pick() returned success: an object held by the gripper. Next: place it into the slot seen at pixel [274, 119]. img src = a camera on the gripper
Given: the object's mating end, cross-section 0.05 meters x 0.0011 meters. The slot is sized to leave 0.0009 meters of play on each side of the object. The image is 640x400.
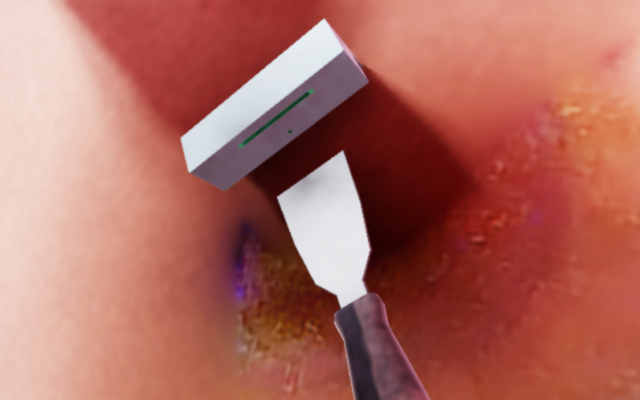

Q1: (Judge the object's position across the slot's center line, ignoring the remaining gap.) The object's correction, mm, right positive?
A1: -6.1 mm
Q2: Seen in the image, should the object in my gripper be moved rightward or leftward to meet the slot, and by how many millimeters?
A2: Leftward, 6.1 mm
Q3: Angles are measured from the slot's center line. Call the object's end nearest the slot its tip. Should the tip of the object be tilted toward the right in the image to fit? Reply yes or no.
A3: no
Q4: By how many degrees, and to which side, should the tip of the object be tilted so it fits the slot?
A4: 3° to the left
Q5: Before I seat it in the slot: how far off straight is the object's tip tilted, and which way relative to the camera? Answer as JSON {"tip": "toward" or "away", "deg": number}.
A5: {"tip": "away", "deg": 9}
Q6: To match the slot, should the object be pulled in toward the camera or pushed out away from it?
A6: Pulled in
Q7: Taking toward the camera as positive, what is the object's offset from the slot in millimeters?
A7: -20.9 mm
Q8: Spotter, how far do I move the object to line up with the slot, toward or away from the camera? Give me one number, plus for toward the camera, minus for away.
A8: +20.9 mm
